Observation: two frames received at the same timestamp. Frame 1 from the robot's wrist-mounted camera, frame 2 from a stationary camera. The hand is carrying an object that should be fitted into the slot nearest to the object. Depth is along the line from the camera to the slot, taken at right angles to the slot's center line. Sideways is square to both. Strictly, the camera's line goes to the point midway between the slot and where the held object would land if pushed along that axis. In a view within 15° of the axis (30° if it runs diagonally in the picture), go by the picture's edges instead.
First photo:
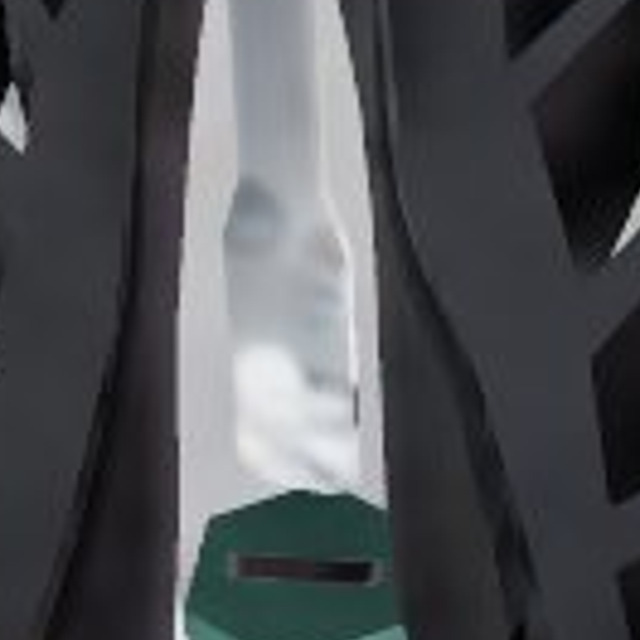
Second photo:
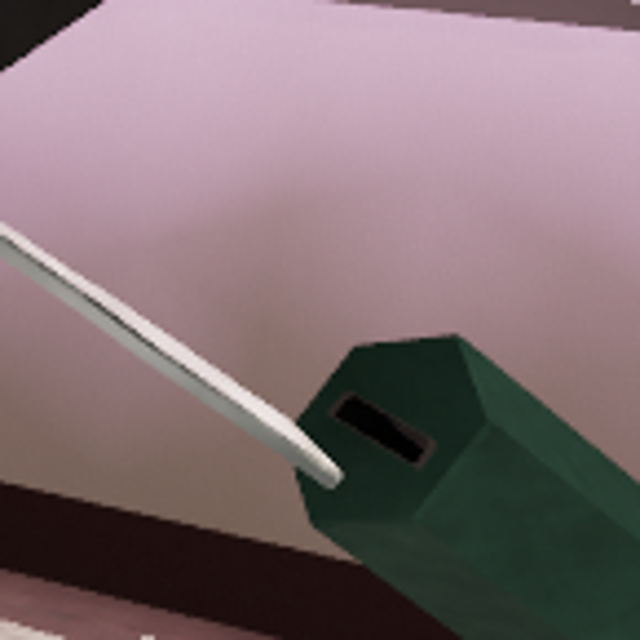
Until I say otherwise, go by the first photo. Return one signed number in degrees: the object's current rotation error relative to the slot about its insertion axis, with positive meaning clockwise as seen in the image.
10
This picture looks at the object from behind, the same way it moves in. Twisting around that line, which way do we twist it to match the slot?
Counterclockwise.
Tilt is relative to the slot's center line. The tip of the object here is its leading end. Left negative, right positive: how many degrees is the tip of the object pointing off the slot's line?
-3°
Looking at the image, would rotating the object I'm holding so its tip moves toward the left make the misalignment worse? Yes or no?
Yes
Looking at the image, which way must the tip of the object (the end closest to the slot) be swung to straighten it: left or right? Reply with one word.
right
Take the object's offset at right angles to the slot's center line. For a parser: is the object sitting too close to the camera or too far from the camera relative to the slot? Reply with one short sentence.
It is too far from the camera.
